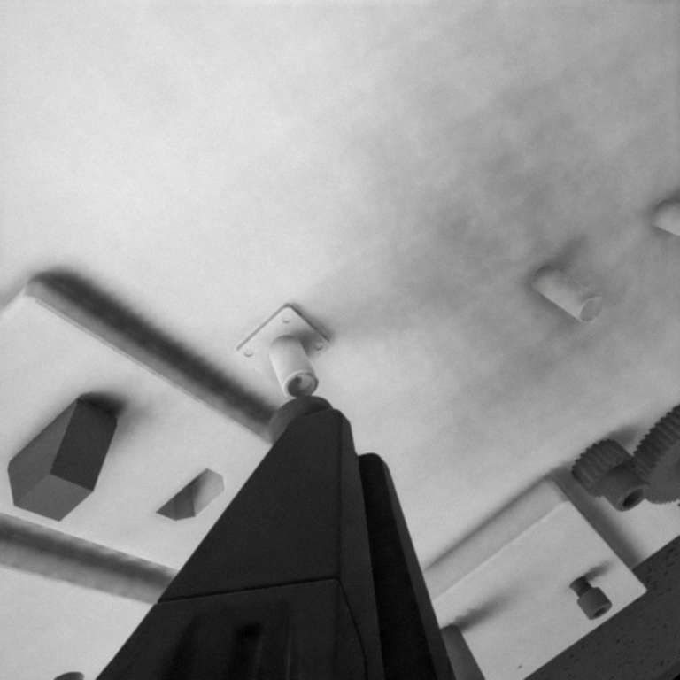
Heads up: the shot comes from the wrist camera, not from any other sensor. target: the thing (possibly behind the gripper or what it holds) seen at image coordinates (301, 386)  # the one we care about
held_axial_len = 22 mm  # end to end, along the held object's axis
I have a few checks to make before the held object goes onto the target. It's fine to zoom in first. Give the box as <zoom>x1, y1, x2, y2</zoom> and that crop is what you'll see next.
<zoom>230, 350, 350, 470</zoom>
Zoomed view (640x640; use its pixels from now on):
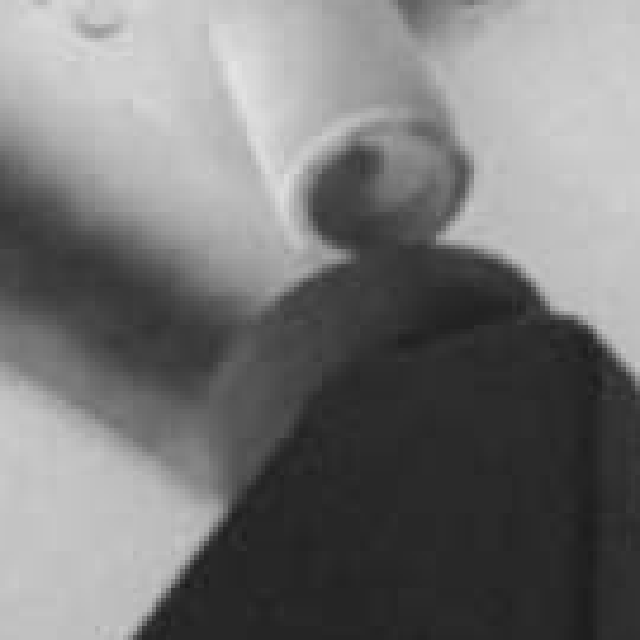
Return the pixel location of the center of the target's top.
(380, 194)
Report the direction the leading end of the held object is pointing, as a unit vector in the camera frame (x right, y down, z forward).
[-0.38, -0.50, 0.78]
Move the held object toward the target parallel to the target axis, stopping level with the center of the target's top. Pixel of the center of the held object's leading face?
(327, 257)
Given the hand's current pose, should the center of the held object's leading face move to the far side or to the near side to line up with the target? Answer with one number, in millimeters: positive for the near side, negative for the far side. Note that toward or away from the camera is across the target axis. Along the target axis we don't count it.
2
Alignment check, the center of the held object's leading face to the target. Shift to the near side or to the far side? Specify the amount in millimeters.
Near side, 2 mm
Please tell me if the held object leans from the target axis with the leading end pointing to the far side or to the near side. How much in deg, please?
0 deg
